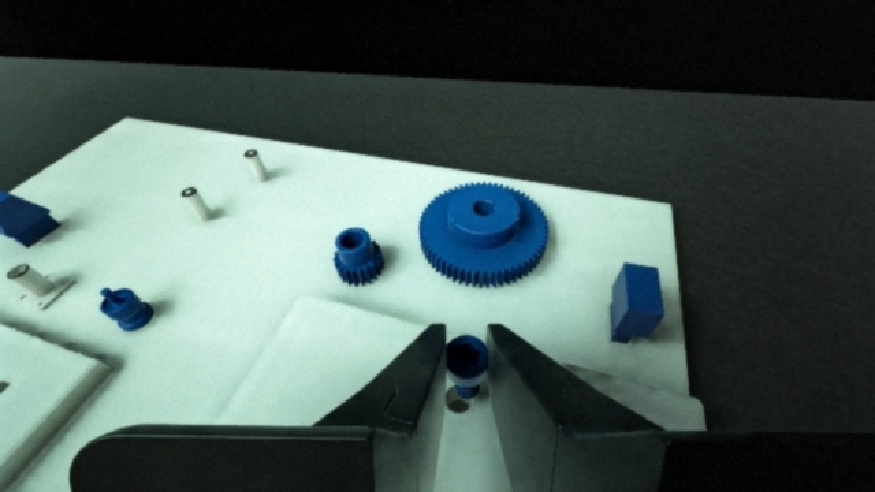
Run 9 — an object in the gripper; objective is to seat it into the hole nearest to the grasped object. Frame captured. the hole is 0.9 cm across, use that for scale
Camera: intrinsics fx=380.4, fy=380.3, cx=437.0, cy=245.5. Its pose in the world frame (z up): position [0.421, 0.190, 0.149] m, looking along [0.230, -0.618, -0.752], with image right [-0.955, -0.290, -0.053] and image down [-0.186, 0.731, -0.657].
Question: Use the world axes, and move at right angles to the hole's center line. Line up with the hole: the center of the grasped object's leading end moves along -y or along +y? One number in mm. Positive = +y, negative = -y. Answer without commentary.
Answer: 3.1
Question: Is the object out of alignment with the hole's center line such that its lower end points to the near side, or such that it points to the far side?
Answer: Far side
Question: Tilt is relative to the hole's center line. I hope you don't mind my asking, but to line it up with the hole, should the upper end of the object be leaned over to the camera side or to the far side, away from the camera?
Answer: Far side
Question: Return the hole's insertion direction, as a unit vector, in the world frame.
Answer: [0.00, 0.00, -1.00]
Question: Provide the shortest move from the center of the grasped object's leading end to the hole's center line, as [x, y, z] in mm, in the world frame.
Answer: [2.2, 3.1, 0.0]
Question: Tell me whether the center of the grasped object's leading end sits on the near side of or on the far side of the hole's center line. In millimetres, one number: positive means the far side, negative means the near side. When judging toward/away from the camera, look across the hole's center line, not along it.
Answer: 2.4
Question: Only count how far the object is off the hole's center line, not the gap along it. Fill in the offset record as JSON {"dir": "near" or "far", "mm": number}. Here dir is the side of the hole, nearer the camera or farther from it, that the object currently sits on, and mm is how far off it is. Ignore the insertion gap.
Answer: {"dir": "far", "mm": 2.4}
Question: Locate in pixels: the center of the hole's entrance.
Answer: (458, 398)
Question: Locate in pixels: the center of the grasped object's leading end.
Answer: (467, 386)
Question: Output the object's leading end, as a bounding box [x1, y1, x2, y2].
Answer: [455, 374, 479, 399]
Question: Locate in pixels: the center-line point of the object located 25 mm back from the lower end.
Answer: (466, 359)
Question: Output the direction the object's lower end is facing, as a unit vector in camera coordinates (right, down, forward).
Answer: [0.07, 0.60, 0.80]
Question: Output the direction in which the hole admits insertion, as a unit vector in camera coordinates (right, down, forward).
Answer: [0.05, 0.66, 0.75]
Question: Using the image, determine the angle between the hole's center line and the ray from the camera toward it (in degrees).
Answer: 19°
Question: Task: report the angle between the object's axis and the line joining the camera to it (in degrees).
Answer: 16°
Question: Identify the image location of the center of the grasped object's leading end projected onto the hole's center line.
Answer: (458, 394)
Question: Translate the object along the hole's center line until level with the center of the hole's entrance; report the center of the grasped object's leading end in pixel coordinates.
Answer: (467, 391)
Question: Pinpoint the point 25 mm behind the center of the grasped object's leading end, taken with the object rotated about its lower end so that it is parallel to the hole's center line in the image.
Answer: (467, 352)
